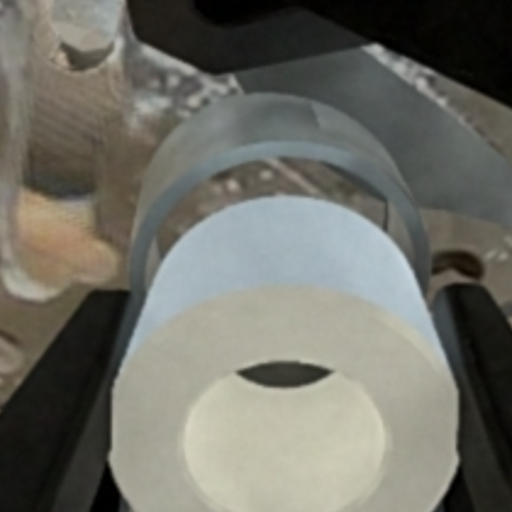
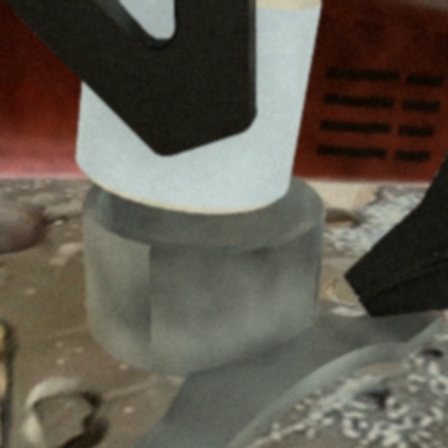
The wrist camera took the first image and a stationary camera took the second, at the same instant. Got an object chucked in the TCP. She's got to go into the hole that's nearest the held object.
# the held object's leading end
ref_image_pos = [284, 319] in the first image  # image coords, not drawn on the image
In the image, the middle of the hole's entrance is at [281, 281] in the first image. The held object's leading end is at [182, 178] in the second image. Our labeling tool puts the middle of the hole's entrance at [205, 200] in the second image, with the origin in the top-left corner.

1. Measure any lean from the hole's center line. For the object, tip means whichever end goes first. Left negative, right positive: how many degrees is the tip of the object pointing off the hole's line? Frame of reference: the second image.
-6.9°
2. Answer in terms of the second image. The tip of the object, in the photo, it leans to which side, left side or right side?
left
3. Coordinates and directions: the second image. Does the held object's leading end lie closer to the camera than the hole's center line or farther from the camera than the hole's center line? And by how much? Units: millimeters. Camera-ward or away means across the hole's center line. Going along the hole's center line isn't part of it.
0.4 mm farther
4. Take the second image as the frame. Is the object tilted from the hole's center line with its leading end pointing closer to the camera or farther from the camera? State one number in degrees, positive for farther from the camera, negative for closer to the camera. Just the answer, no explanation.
-3.2
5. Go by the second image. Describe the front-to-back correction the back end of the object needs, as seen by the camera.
Leaning toward the camera
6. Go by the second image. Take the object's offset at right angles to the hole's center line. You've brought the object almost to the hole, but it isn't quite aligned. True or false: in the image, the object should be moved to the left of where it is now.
False
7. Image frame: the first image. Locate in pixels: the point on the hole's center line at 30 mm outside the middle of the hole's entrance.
[302, 415]
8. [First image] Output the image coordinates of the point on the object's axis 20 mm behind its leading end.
[284, 392]
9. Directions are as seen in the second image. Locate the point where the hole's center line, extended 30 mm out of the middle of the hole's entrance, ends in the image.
[208, 16]
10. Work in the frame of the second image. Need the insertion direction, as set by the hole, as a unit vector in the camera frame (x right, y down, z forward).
[-0.05, 0.88, 0.48]
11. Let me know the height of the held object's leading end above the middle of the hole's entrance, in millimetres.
3.6
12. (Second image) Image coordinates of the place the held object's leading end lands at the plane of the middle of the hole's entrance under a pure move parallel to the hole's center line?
[182, 198]
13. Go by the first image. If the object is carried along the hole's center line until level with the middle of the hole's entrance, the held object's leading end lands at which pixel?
[282, 306]
